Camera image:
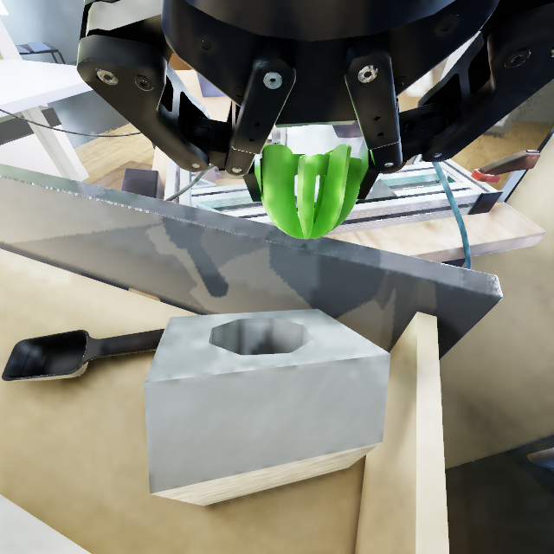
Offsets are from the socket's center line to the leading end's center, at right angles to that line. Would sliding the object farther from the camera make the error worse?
Yes
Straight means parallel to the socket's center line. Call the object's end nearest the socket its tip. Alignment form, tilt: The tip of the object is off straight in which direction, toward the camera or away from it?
The tip is off straight by 14° away from the camera.
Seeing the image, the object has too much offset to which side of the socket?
The right
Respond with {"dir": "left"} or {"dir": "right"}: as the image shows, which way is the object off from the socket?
{"dir": "right"}
